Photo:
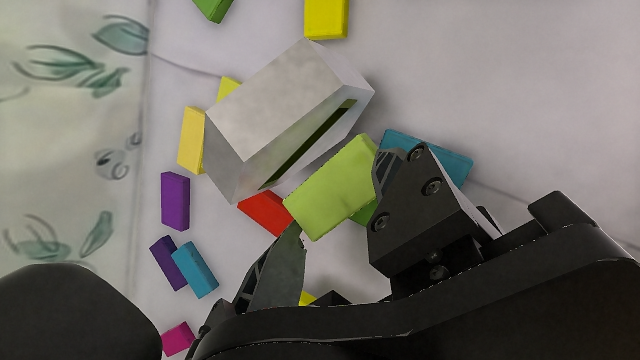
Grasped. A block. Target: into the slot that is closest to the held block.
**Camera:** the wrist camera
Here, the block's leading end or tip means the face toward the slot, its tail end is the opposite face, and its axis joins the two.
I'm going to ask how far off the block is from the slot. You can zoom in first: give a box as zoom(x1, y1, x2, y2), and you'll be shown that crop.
zoom(200, 80, 390, 270)
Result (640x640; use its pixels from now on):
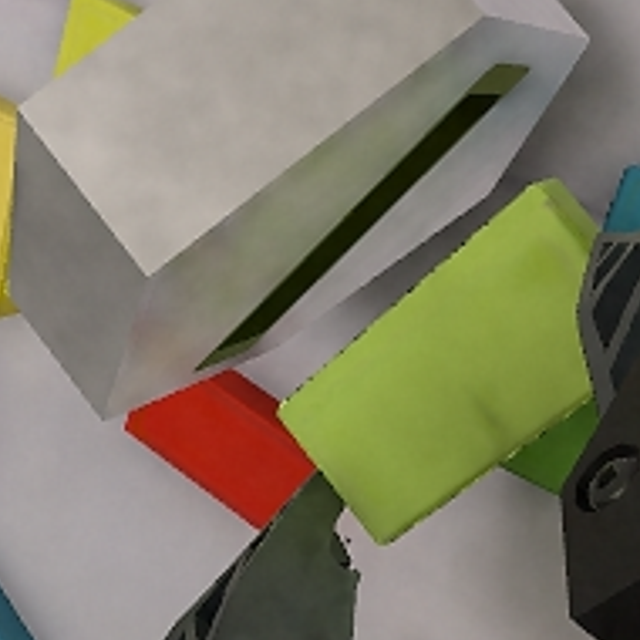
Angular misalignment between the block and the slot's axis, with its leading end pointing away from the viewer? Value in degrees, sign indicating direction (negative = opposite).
-2
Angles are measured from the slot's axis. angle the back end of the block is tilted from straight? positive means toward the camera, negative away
-2°
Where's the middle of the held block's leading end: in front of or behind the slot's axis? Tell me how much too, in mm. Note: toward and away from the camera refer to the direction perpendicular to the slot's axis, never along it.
Can't tell exactly from this view: somewhere between 9.0 mm in front and 2.0 mm behind. I'd look again from closer, or from another side.
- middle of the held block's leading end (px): (406, 298)
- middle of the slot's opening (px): (351, 229)
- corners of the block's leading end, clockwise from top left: (270, 411), (535, 178), (556, 173), (305, 392)
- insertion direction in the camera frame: [-0.62, -0.78, 0.10]
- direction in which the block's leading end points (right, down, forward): [-0.62, -0.78, 0.08]
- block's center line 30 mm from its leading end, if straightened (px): (522, 442)
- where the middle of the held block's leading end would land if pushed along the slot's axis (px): (349, 227)
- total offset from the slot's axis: 2.9 mm
